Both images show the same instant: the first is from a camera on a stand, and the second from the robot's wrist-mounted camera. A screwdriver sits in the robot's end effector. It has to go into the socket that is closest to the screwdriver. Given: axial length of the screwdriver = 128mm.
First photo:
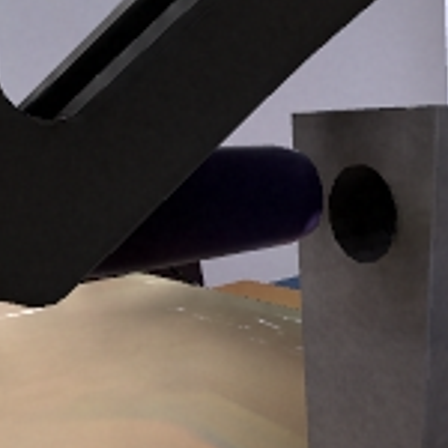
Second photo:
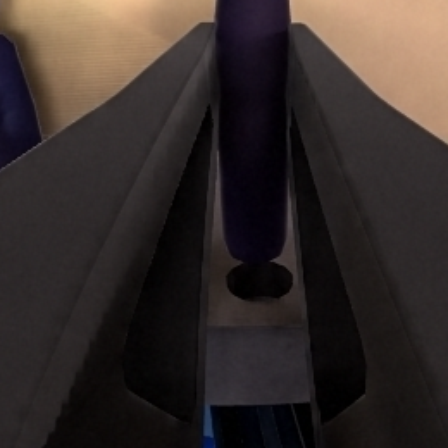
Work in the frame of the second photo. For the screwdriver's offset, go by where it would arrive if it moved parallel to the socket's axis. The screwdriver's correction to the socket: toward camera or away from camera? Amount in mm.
Away from camera, 4.5 mm.
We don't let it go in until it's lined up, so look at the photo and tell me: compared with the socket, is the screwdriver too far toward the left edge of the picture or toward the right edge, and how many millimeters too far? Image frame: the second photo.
Toward the left edge, 0.6 mm
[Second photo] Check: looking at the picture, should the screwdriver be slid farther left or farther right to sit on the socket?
Farther right
